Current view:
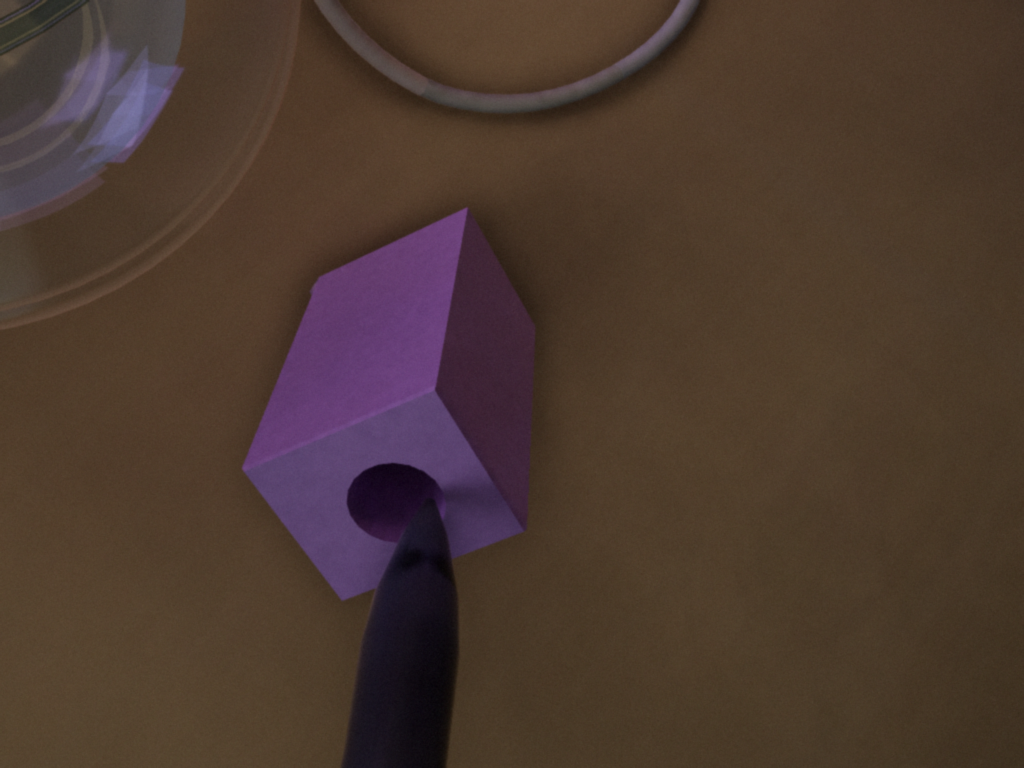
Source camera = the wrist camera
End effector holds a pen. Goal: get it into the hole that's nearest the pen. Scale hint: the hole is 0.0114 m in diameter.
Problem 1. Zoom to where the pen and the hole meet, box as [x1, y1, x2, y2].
[260, 350, 640, 730]
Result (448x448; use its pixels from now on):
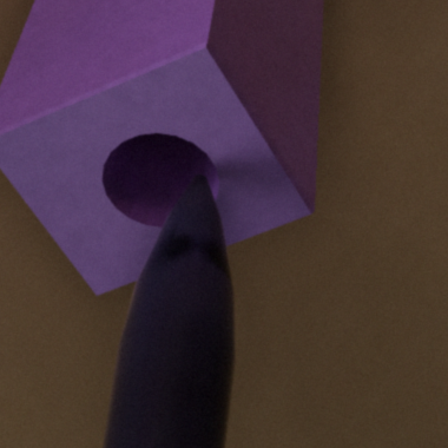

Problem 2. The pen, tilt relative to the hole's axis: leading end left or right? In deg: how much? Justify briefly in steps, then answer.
Leading end at x=200, y=180
20 mm back along its center line: x=179, y=332
If it were straight, that would be at x=176, y=324
The difference has a component of 4.4 px right
At about 11.96 px/mm, that's 4.4 / 11.96 = 0.4 mm
Its tail end leans asin(0.4 / 20) = 1° that way, so its leading end points left
=> left, 1°

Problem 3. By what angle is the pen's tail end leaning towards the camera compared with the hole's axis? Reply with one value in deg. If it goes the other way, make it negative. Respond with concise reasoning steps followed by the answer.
If it were straight, the pen would be seen about 38° from end-on
It's seen about 40° from end-on
Its tail end leans 40 - 38 = 2° farther from the camera, so its leading end points closer to the camera
=> -2

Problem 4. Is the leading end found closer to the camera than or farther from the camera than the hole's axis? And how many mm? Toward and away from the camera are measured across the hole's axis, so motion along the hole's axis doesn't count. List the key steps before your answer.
Leading end at x=200, y=180, hole at x=160, y=181
Gap along the axis ≈ 1.7 mm
Pushed straight in, it lands at x=201, y=169
Its miss has a component of 18.7 px closer to the camera
Scale that way ≈ 8.2 px/mm
Offset = 18.7 / 8.2 = 2.3 mm
=> closer, 2.3 mm

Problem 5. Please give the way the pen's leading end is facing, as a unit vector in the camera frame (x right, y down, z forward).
[0.03, -0.56, 0.83]

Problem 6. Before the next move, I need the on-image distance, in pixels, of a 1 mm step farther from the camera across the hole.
8.1

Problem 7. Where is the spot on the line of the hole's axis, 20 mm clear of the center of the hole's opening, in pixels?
x=132, y=323

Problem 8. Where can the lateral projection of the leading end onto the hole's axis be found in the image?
x=158, y=191
